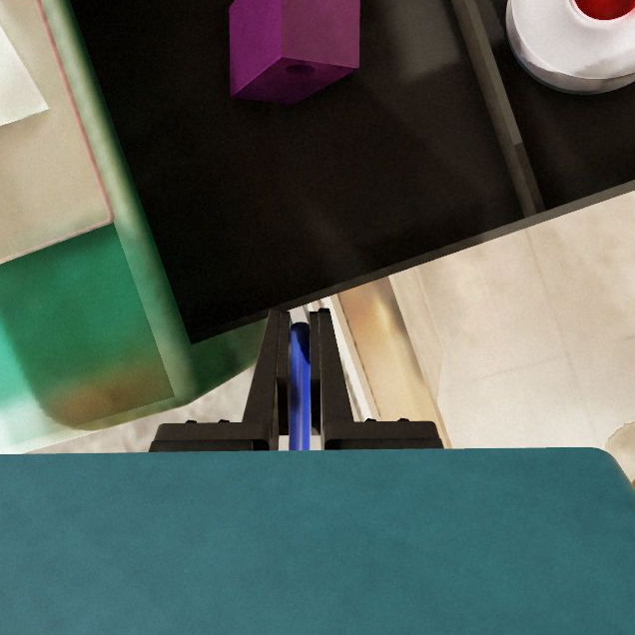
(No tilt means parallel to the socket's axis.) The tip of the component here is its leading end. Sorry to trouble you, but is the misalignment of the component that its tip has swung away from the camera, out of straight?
No
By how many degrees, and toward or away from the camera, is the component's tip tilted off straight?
2.8 degrees, toward the camera.
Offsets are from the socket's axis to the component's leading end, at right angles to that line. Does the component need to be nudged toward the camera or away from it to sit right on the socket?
Toward it
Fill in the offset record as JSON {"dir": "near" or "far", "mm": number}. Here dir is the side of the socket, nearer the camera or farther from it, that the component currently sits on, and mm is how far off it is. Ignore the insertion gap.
{"dir": "far", "mm": 3.1}
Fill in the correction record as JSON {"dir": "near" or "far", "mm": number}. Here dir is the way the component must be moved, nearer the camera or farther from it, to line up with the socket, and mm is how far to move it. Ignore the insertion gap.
{"dir": "near", "mm": 3.1}
